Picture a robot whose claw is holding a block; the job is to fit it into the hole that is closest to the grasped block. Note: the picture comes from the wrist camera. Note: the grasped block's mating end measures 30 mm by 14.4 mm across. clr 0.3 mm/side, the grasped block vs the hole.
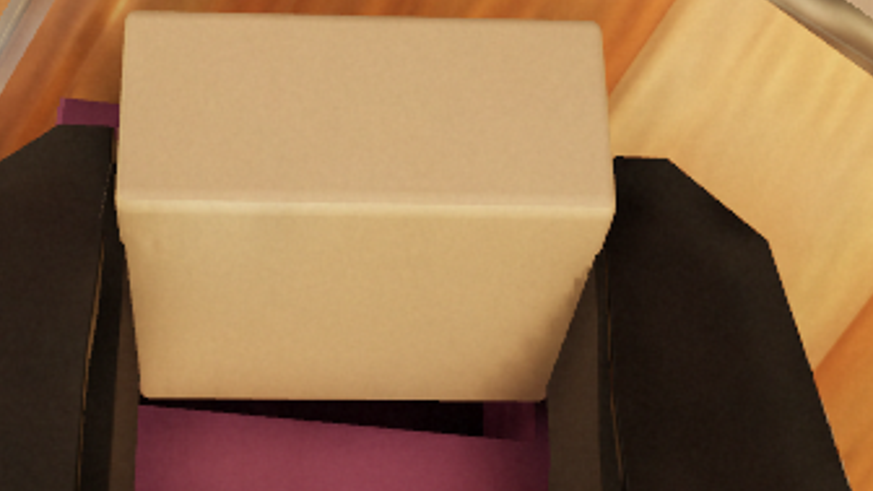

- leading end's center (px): (343, 316)
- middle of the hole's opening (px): (337, 336)
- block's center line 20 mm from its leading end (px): (357, 192)
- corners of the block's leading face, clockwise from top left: (147, 230), (535, 236), (545, 405), (140, 402)
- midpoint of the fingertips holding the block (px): (355, 229)
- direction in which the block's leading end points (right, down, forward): [-0.06, 0.45, 0.89]
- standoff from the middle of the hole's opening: 2.7 mm
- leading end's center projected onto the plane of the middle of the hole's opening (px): (338, 334)
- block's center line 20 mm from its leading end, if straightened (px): (387, 165)

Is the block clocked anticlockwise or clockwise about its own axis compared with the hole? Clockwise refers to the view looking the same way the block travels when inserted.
anticlockwise

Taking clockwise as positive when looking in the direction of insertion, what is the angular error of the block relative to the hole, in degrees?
-3°

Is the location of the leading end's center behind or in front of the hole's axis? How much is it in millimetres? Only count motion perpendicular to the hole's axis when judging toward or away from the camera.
0.2 mm behind

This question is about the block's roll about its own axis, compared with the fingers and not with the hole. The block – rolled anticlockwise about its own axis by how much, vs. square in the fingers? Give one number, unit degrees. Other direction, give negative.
1

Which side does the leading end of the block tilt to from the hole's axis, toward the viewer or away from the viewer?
away

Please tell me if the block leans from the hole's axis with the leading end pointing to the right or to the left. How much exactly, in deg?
4° right

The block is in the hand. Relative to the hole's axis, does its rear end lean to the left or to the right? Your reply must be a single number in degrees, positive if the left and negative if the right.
4
